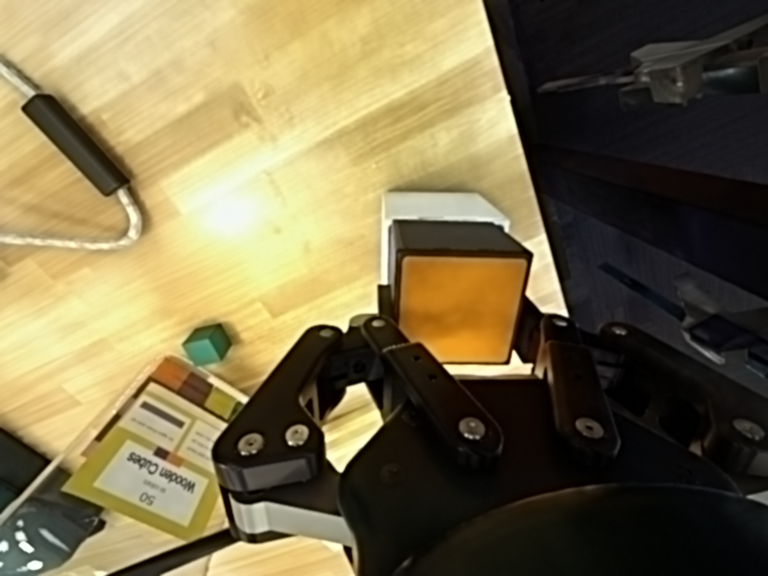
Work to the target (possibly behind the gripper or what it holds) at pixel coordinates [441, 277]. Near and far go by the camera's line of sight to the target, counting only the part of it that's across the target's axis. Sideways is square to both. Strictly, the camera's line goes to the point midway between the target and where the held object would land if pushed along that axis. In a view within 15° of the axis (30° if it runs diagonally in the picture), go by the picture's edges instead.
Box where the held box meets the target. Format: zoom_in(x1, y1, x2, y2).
zoom_in(330, 140, 570, 380)
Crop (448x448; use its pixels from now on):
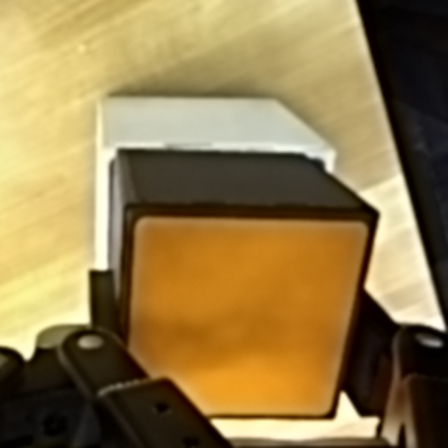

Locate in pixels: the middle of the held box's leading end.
(201, 237)

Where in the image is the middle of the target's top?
(208, 255)

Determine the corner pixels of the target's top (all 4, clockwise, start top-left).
(99, 146), (338, 148), (301, 348), (96, 347)

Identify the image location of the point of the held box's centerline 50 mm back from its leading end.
(235, 314)

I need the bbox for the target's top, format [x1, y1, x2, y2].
[96, 146, 338, 348]

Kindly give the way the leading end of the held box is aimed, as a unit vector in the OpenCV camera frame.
[-0.01, -0.41, 0.91]

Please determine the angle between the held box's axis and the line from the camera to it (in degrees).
23°

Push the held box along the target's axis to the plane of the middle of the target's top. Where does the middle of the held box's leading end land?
(196, 224)

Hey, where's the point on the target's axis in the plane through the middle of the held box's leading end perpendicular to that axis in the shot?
(213, 269)

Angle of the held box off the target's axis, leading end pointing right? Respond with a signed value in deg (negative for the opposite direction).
-1

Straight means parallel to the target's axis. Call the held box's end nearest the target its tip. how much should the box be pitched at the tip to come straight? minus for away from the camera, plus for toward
+3°

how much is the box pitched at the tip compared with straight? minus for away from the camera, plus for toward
-3°

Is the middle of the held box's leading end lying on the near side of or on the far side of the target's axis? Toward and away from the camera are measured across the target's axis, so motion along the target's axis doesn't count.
near side

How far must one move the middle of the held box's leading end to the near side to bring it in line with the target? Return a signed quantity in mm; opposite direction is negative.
-11.7

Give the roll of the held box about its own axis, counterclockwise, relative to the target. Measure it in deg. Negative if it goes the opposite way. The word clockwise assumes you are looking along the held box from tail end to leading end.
-1
